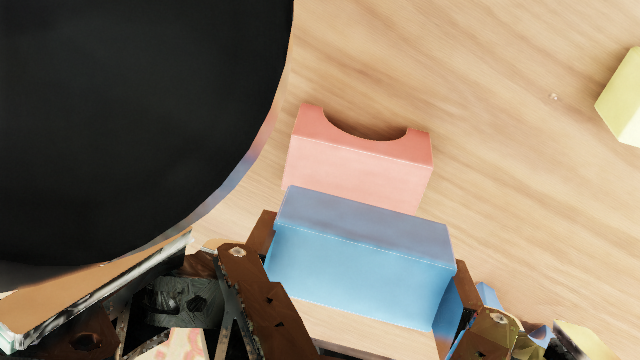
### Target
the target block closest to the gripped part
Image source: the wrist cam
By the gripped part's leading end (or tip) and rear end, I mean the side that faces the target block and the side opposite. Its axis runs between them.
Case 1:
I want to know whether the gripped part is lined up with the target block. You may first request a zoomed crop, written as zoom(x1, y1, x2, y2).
zoom(250, 80, 510, 340)
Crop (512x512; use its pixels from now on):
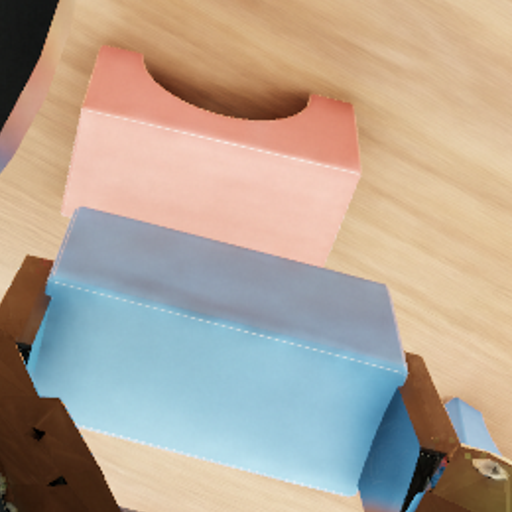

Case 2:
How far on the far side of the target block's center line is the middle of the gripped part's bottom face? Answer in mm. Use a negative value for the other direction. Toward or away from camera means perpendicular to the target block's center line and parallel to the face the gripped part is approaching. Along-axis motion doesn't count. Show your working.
Leading end at (214, 305), target block at (206, 195)
Gap along the axis ≈ 33.1 mm
Pushed straight on, it lands at (220, 206)
Its miss has a component of 9.2 px away from the camera
Scale that way ≈ 3.84 px/mm
Offset = 9.2 / 3.84 = 2.4 mm
Answer: +2.4

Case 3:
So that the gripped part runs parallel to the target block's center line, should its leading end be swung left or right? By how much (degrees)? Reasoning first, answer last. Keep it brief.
Leading end at (214, 305)
20 mm back along its center line: (209, 365)
If it were straight, that would be at (209, 379)
The difference has a component of 1.4 px left
At about 5.79 px/mm, that's 1.4 / 5.79 = 0.2 mm
Its rear end leans asin(0.2 / 20) = 1° that way, so its leading end points right
Answer: left, 1 deg

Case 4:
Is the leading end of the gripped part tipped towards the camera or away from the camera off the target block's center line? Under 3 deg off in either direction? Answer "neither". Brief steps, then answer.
Leading end at (214, 305)
20 mm back along its center line: (209, 365)
If it were straight, that would be at (209, 379)
The difference has a component of 13.2 px towards the camera
At about 4.23 px/mm, that's 13.2 / 4.23 = 3.1 mm
Its rear end leans asin(3.1 / 20) = 9° that way, so its leading end points away from the camera
Answer: away

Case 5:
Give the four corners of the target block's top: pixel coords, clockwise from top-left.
(81, 106), (364, 171), (322, 277), (59, 218)

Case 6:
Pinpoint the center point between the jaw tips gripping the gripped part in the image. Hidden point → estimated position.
(208, 342)

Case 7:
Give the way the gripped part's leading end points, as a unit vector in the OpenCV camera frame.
[0.11, -0.42, 0.90]

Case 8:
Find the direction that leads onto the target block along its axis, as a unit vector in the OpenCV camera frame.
[0.10, -0.56, 0.82]

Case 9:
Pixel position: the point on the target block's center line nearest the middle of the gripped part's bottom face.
(198, 294)
